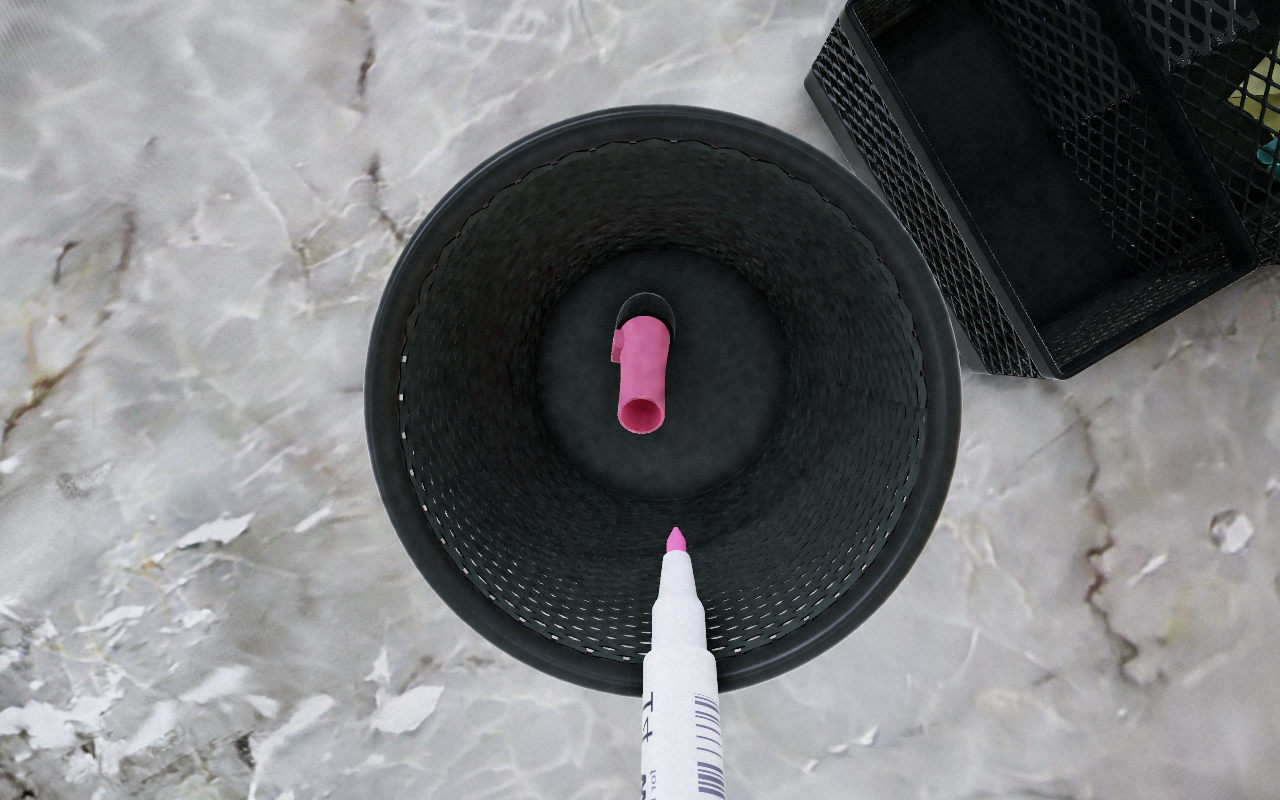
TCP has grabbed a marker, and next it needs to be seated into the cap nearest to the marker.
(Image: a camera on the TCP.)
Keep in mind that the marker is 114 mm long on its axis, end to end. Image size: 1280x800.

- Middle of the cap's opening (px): [641, 415]
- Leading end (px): [675, 528]
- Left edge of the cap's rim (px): [620, 415]
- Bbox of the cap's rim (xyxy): [620, 399, 661, 431]
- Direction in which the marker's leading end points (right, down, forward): [0.02, -0.66, 0.75]
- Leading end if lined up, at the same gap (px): [636, 528]
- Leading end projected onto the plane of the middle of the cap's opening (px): [672, 415]

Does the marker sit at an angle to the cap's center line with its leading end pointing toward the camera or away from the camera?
Toward

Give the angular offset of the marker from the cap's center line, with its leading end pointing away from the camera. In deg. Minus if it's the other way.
-7

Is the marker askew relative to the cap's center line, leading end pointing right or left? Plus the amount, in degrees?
0°
